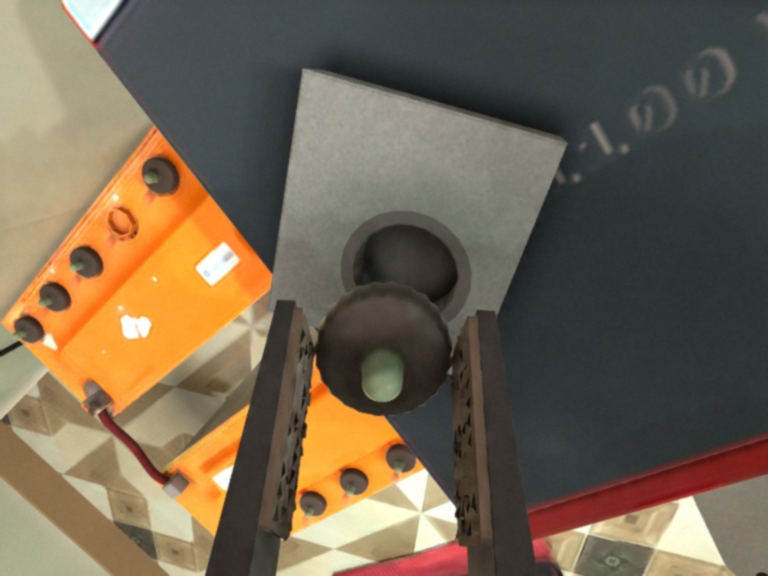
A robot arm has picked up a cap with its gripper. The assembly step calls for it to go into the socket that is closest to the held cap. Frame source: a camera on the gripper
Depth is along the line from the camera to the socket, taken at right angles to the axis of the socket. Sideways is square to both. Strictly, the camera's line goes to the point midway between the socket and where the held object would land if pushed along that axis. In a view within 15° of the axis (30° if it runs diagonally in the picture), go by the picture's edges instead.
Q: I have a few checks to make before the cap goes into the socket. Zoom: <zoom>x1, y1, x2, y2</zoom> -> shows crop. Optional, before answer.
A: <zoom>200, 140, 530, 470</zoom>
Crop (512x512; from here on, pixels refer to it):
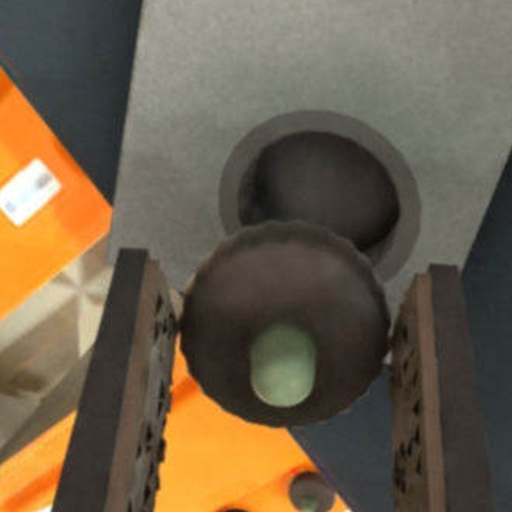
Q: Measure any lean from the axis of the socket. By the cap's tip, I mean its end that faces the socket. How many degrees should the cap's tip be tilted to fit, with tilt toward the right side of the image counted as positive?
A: 9°
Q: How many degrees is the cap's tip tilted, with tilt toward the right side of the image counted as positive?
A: -9°
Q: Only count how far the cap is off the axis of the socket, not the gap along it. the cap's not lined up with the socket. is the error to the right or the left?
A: to the right
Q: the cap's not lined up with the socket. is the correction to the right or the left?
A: to the left
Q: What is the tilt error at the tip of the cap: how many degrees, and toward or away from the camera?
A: 10° away from the camera
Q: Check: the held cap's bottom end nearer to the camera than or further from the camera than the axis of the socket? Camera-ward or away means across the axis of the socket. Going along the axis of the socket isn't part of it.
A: Further
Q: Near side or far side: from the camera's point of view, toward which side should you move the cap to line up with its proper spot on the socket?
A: Near side
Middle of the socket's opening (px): (316, 211)
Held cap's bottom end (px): (285, 314)
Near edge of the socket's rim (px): (351, 139)
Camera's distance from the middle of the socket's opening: 15.9 cm
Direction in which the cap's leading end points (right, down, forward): [0.02, -0.31, 0.95]
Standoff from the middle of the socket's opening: 39 mm
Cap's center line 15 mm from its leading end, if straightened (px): (262, 362)
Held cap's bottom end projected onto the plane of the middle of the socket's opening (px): (325, 228)
